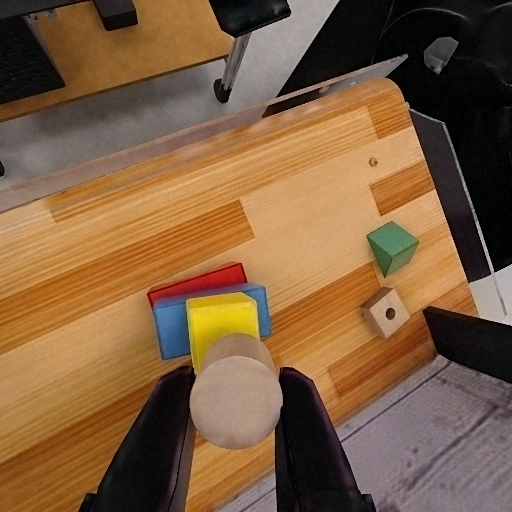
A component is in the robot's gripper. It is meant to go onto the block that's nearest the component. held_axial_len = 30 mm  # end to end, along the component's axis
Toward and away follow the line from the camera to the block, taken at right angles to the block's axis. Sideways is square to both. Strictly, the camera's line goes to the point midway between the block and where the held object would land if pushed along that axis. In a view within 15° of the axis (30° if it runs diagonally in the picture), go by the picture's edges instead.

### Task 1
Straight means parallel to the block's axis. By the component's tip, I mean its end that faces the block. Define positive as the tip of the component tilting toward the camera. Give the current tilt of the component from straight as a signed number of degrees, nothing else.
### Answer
-7.6

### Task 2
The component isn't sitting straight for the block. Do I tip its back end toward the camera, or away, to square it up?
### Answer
Away

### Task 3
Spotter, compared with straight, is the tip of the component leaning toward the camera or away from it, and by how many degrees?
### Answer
Away from the camera, 7.6°

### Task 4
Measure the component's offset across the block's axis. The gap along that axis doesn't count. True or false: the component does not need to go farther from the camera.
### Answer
True

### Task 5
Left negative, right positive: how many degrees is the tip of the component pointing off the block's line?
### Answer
10.2°
